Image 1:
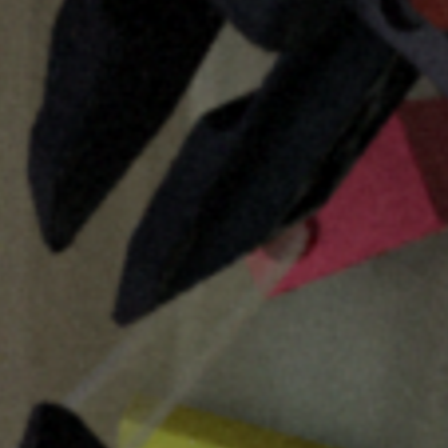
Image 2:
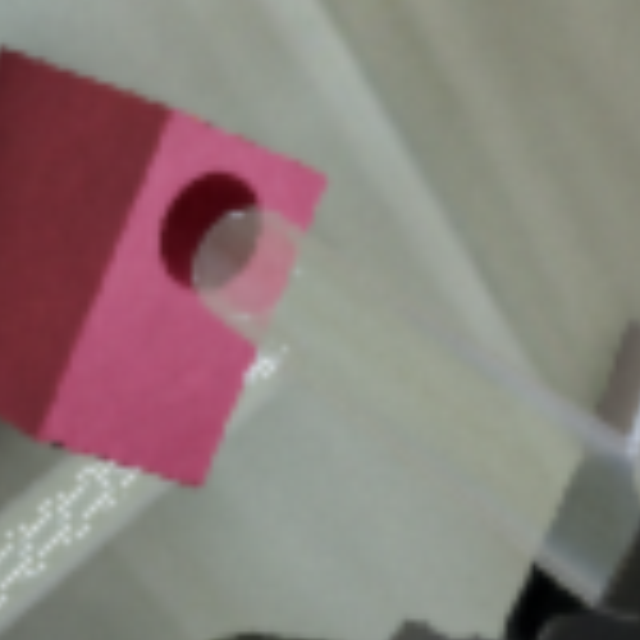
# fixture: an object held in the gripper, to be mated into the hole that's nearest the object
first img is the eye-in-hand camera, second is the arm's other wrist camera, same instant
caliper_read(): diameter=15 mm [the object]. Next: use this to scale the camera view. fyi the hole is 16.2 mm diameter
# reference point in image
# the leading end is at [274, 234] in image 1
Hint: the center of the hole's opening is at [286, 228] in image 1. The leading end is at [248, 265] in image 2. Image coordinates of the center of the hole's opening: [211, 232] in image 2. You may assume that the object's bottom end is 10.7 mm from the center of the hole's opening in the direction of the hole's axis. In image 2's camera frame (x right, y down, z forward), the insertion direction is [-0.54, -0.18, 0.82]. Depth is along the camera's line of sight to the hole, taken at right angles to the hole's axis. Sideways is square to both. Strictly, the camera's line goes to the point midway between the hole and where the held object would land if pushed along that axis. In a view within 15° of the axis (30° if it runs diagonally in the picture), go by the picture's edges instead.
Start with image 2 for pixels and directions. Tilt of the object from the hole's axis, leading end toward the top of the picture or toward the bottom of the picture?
Up
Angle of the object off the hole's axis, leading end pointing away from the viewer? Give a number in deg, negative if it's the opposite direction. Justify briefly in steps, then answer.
If it were straight, the object would be seen about 40° from end-on
It's seen about 26° from end-on
Its rear end leans 40 - 26 = 14° toward the viewer, so its leading end points away from the viewer
=> 14
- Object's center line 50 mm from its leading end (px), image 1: [202, 314]
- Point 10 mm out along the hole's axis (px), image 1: [267, 233]
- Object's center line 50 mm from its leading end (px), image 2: [420, 387]
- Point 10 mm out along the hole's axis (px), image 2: [256, 251]
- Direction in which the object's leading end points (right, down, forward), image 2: [-0.31, -0.17, 0.94]
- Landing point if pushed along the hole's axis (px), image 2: [200, 244]
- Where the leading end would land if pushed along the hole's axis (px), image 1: [295, 229]
